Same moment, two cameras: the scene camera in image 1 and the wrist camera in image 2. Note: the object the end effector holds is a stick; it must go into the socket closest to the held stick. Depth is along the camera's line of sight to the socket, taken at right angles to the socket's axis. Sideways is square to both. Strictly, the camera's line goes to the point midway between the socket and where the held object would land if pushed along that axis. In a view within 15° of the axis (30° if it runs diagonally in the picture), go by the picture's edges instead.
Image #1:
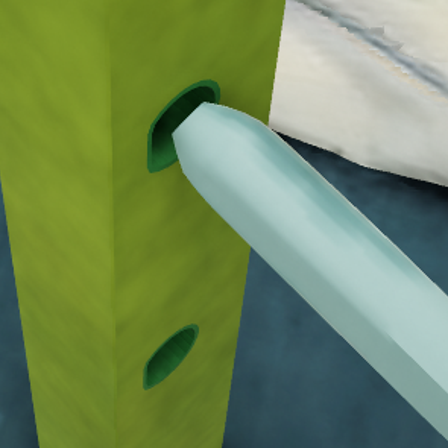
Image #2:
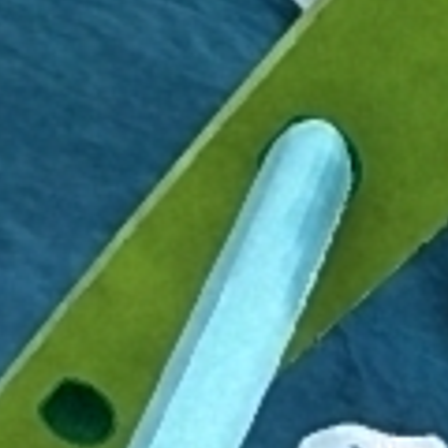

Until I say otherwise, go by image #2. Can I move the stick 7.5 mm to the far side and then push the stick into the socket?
No. Tilt the stick's rear end 23° to the near side, pivoting on its leading end. Then make that move, and guide it straight in.
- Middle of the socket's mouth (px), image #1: [179, 126]
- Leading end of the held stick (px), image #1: [187, 118]
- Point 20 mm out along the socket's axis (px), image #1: [278, 207]
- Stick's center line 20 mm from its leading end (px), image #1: [288, 215]
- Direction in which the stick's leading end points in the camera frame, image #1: [-0.70, -0.70, 0.14]
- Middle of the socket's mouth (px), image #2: [308, 163]
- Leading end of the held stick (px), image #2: [321, 135]
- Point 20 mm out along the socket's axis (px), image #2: [285, 214]
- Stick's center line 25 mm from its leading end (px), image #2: [273, 243]
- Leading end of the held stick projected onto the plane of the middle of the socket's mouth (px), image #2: [325, 127]
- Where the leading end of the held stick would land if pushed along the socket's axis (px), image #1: [171, 104]
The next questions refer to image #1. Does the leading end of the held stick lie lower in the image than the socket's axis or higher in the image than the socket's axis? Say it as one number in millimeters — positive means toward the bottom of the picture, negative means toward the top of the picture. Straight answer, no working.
-1.8
